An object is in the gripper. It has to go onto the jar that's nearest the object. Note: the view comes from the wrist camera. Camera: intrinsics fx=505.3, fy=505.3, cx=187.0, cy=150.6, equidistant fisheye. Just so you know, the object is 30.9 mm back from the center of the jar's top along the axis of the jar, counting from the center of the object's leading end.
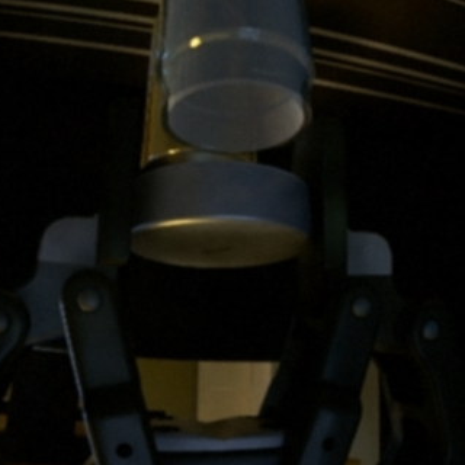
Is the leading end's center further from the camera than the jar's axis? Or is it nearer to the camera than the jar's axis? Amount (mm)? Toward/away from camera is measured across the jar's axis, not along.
2.5 mm further
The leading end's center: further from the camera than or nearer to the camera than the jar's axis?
further
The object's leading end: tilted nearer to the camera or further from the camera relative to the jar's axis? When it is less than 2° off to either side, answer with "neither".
neither
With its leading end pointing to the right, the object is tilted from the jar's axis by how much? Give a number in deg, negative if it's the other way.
-0.2
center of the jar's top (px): (234,84)
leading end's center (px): (217,196)
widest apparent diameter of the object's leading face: 183 px
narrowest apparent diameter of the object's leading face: 63 px
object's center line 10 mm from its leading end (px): (217,236)
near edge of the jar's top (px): (235,34)
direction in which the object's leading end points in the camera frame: [0.03, -0.91, 0.42]
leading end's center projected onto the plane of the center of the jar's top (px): (218,90)
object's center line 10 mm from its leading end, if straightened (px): (217,236)
